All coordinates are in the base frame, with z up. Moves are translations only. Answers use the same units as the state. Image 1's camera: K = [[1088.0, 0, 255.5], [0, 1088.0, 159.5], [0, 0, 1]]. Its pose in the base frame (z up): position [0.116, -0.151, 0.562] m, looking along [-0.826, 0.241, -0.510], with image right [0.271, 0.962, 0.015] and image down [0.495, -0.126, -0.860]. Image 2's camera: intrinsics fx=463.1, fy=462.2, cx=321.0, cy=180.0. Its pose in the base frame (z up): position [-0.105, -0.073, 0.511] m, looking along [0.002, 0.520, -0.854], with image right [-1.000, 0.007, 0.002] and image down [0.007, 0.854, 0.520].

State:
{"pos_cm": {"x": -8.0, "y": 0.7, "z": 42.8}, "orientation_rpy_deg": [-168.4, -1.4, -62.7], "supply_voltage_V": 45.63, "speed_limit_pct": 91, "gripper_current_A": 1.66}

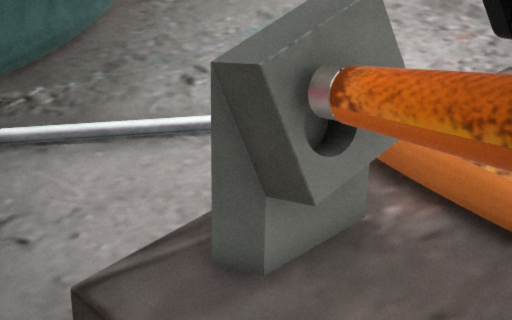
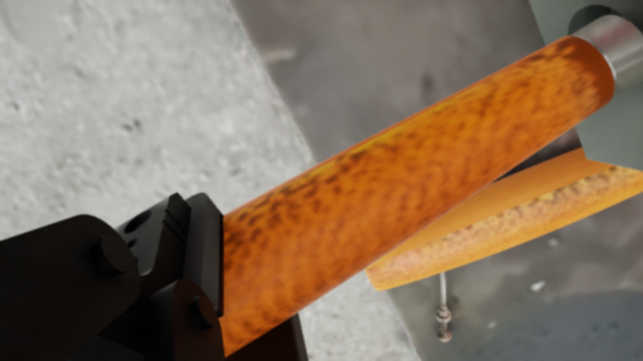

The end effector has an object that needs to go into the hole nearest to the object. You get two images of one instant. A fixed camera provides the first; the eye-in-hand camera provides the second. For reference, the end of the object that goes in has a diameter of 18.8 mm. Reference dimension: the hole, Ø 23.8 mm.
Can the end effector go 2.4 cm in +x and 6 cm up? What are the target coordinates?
{"x": -5.6, "y": 0.7, "z": 48.8}
